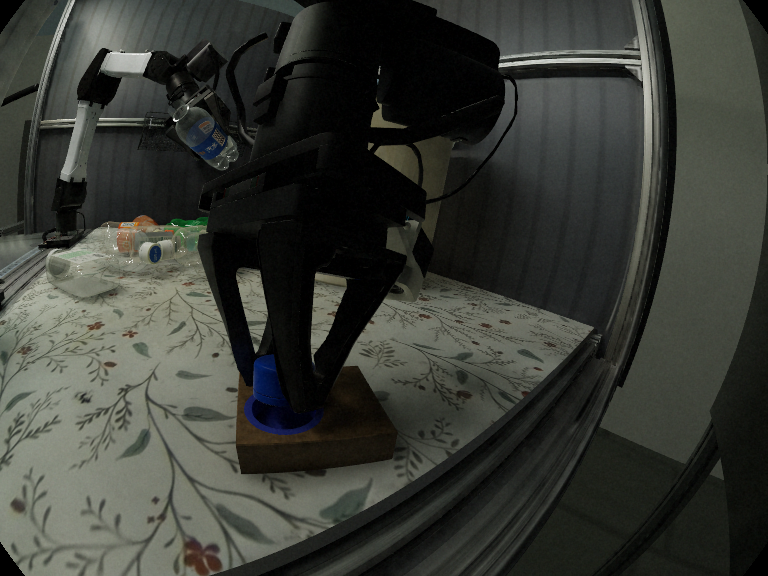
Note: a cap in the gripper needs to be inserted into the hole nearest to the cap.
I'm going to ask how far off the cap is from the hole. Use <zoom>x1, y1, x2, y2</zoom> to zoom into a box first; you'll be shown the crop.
<zoom>200, 350, 320, 470</zoom>
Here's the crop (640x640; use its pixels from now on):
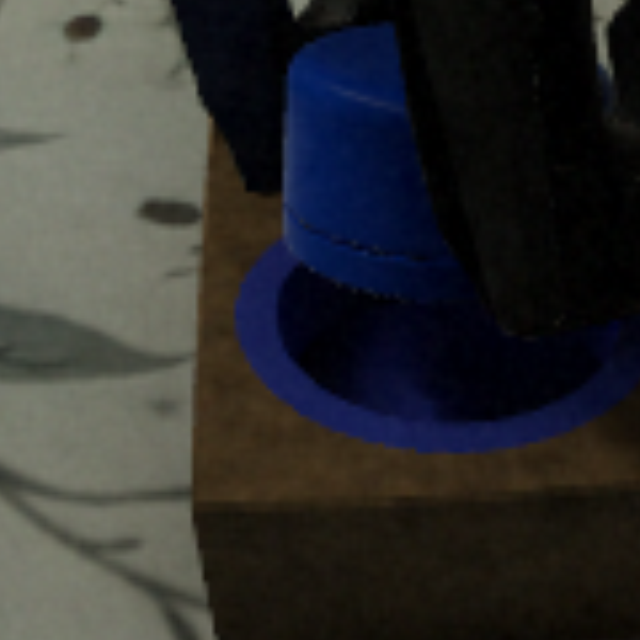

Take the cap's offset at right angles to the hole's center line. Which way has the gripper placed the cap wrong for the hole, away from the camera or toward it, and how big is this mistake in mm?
Away from the camera, 2.2 mm.

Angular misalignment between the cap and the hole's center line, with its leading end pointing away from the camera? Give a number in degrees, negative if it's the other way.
-14

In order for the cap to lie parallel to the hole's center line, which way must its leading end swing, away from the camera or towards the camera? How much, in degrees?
Away, 14°

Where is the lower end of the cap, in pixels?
x=448, y=241

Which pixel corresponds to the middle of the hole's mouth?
x=447, y=311

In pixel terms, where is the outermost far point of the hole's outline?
x=445, y=214

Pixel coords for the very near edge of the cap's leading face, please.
x=451, y=305

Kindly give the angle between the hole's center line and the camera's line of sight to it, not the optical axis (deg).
53°

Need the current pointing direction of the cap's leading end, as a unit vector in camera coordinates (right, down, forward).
[-0.08, 1.00, 0.01]

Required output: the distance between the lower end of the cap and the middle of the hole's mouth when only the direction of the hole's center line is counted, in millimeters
6.4 mm

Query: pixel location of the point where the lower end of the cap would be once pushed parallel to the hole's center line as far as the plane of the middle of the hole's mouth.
x=450, y=296
